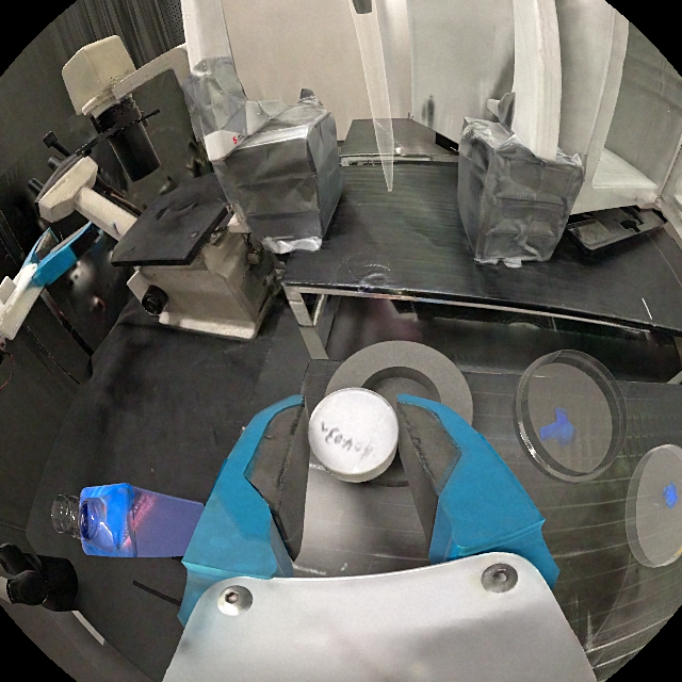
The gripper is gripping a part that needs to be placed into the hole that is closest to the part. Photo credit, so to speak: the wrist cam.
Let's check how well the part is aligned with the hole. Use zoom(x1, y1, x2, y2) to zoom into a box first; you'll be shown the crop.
zoom(220, 300, 540, 620)
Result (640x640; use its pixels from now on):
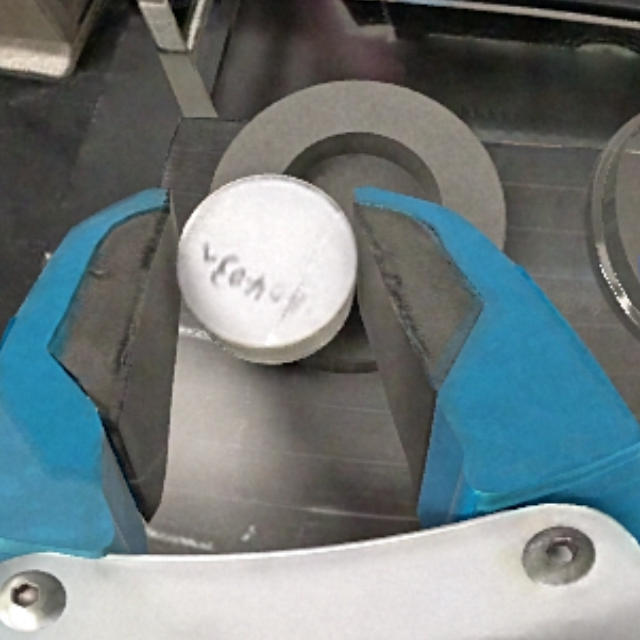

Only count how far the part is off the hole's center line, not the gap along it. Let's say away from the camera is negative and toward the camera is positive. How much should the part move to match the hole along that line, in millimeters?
-20.3 mm

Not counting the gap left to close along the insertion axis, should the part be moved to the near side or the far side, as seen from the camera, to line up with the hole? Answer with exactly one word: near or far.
far

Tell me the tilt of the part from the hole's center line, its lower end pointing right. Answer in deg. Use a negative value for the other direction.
-1

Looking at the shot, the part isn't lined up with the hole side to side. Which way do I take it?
Right
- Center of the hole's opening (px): (358, 207)
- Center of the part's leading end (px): (272, 282)
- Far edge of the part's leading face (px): (271, 205)
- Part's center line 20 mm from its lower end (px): (266, 262)
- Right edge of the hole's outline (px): (442, 200)
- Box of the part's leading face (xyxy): [191, 205, 355, 363]
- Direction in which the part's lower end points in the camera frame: [0.11, 0.53, 0.84]
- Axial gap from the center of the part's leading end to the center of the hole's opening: 4.7 mm
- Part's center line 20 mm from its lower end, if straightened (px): (264, 259)
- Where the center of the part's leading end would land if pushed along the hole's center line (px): (274, 286)
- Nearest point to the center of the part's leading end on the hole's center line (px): (358, 201)
